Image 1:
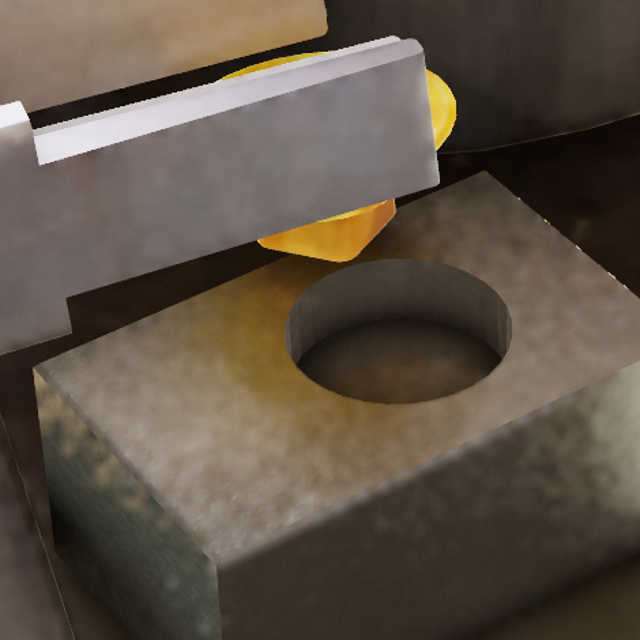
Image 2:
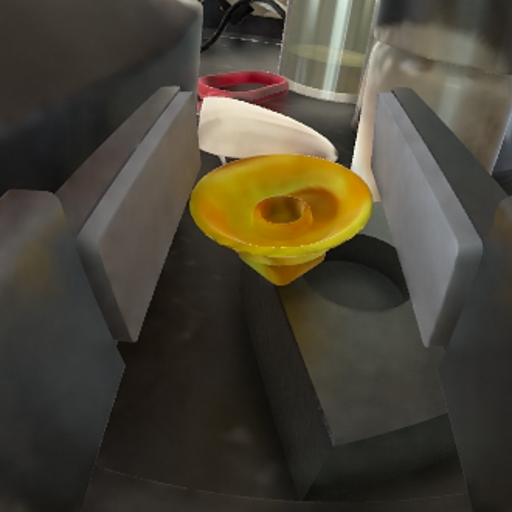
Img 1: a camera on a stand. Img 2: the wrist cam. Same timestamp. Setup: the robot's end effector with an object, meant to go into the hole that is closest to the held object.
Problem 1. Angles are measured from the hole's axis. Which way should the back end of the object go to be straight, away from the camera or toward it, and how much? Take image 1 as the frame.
Toward the camera, 7 degrees.

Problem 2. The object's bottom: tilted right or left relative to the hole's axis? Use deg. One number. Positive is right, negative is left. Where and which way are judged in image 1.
4

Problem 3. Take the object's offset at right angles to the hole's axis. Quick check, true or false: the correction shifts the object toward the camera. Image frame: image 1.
True

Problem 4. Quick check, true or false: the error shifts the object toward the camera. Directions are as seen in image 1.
False
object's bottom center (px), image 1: (326, 228)
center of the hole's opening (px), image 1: (397, 329)
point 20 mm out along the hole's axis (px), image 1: (394, 207)
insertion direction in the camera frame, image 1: [0.08, 0.78, 0.62]
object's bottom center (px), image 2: (282, 257)
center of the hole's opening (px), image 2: (359, 267)
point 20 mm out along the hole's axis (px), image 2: (379, 197)
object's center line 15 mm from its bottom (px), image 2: (281, 201)
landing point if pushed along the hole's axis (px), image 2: (280, 269)
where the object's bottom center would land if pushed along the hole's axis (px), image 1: (327, 249)

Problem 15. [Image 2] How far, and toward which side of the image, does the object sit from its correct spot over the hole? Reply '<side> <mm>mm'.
left 17.9mm

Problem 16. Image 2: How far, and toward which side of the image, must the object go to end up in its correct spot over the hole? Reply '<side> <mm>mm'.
right 17.9mm
